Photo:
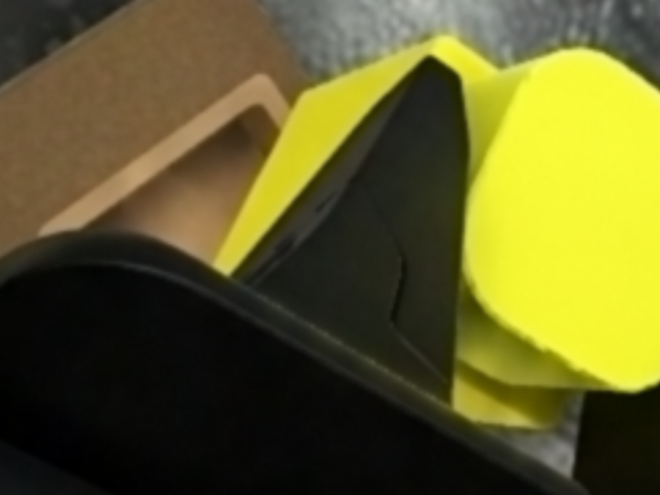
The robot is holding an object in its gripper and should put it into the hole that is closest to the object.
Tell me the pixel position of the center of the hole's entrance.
(235, 264)
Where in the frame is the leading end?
(351, 252)
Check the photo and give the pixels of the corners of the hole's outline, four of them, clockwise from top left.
(66, 238), (259, 99), (383, 287), (209, 433)
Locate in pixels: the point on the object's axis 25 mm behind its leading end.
(442, 240)
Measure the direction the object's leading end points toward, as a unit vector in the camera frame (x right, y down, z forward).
[-0.48, 0.07, 0.87]
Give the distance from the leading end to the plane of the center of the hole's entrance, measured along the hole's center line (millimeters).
33.6 mm
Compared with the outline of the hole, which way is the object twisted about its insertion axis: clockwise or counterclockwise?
It's twisted counterclockwise.
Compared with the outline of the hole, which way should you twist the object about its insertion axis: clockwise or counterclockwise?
Twist it clockwise.
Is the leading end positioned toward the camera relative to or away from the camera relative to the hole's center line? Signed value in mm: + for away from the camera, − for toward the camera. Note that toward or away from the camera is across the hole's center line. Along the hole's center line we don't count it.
3.4
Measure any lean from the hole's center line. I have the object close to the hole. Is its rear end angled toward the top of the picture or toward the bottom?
Top
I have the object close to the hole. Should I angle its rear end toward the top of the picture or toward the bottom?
Bottom
